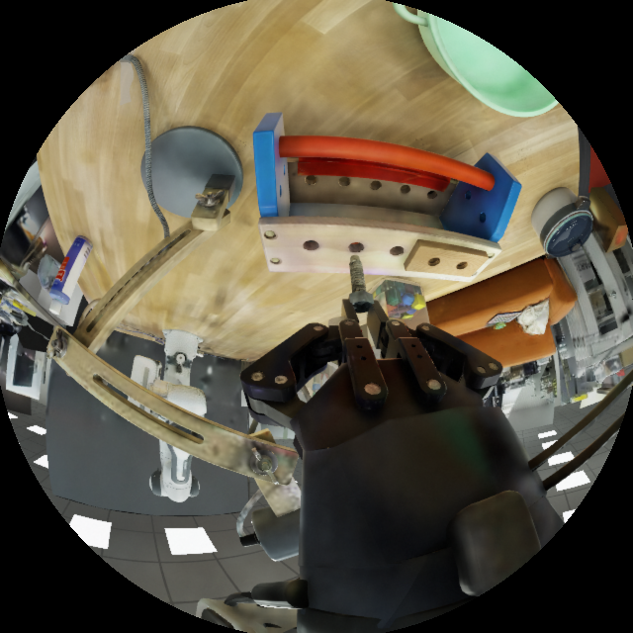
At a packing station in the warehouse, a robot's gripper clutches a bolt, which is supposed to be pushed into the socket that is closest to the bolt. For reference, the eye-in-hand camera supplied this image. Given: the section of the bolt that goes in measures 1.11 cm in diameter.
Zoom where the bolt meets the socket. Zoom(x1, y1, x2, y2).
zoom(300, 220, 400, 320)
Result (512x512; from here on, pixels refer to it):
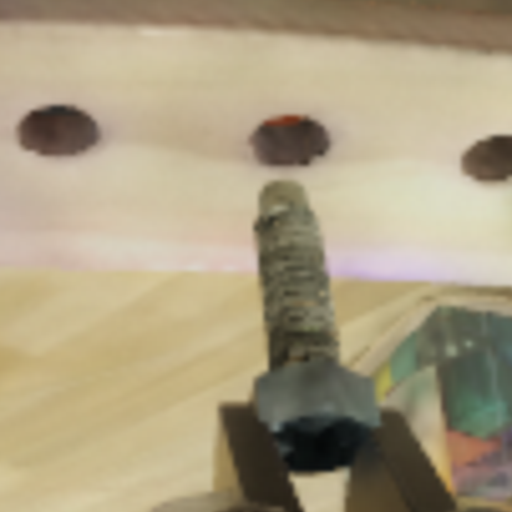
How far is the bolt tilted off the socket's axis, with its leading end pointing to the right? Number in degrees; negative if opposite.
-1
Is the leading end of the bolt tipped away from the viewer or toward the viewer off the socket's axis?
Away
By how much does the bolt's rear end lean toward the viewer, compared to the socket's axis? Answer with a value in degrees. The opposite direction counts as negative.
5
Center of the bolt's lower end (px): (282, 193)
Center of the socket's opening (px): (288, 142)
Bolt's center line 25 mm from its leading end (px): (297, 307)
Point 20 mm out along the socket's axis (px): (300, 232)
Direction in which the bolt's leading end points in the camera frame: [0.00, -0.88, 0.47]
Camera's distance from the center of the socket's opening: 20.6 cm
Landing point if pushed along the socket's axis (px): (276, 144)
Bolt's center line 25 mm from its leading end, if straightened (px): (296, 315)
